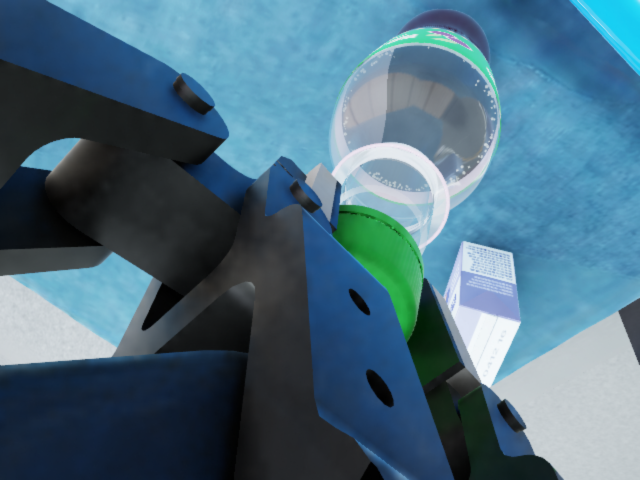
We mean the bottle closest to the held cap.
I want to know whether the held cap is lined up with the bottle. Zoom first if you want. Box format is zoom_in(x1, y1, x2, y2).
zoom_in(180, 100, 450, 370)
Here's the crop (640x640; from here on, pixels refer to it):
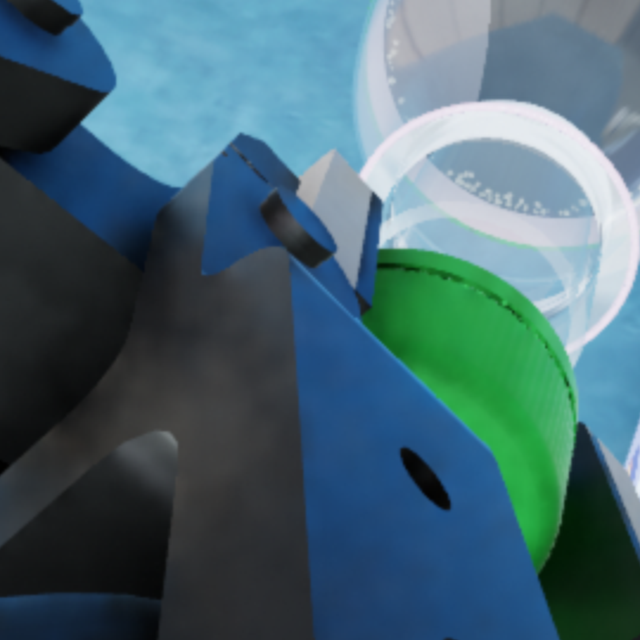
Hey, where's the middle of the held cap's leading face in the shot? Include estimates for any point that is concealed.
[411, 396]
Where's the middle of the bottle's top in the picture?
[460, 315]
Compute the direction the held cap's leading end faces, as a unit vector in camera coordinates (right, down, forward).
[0.25, -0.47, 0.85]
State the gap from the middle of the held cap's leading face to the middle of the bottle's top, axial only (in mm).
12.3 mm
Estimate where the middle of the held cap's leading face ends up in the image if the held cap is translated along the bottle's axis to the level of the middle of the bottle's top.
[437, 331]
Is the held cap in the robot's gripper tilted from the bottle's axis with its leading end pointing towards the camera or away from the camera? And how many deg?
away, 2°
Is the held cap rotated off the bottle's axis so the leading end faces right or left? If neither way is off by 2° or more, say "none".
none
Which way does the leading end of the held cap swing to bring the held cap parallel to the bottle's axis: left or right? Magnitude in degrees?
right, 1°
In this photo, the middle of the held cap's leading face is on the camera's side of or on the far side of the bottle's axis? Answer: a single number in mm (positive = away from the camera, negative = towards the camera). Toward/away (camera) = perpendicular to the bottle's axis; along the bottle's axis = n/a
2.8
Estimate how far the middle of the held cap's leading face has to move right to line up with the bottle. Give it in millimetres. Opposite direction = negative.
1.6
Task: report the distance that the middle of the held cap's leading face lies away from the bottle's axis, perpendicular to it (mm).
3.3 mm
